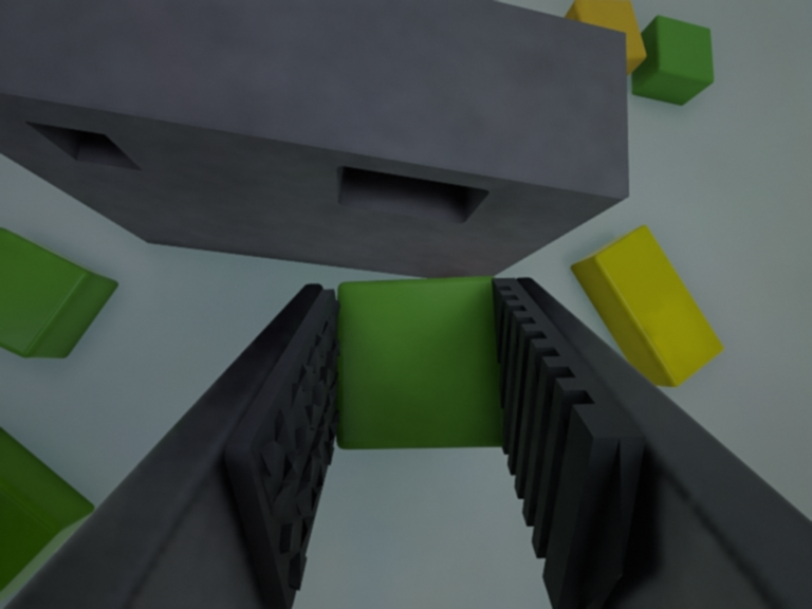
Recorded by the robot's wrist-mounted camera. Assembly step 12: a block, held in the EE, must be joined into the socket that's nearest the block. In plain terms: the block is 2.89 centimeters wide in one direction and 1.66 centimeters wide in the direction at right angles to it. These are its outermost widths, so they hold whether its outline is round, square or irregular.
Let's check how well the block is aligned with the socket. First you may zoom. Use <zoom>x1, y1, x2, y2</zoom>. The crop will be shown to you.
<zoom>170, 60, 610, 500</zoom>
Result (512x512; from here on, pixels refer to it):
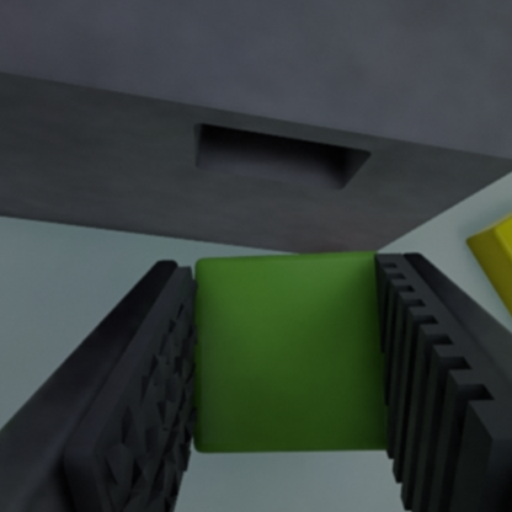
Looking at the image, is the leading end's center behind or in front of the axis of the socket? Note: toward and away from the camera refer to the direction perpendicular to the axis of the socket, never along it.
in front
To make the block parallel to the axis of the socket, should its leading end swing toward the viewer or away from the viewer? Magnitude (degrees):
toward, 0.8°
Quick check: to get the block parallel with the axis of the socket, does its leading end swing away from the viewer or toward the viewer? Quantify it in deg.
toward, 0.8°
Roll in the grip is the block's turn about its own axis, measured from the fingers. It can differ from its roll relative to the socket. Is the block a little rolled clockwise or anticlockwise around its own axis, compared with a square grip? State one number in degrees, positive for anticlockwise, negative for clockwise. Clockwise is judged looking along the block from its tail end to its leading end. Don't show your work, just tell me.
2.0
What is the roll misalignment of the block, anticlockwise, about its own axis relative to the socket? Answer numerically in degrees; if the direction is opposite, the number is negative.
12.7
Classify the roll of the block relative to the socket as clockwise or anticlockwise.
anticlockwise
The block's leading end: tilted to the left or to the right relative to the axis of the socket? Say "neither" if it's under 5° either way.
left
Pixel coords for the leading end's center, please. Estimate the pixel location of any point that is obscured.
(288, 264)
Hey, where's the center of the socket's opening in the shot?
(277, 160)
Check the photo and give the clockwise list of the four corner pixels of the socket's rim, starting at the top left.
(193, 121), (374, 151), (341, 190), (195, 168)
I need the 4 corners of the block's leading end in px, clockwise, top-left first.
(192, 255), (383, 248), (366, 271), (214, 277)
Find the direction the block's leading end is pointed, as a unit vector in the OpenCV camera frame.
[-0.03, -0.98, 0.18]
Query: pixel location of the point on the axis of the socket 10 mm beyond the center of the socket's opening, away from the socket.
(272, 213)
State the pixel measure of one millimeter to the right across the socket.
5.6
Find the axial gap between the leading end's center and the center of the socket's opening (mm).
19.1 mm
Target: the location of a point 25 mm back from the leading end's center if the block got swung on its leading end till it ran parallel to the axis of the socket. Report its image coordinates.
(275, 416)
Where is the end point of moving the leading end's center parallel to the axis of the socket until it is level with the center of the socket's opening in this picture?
(297, 160)
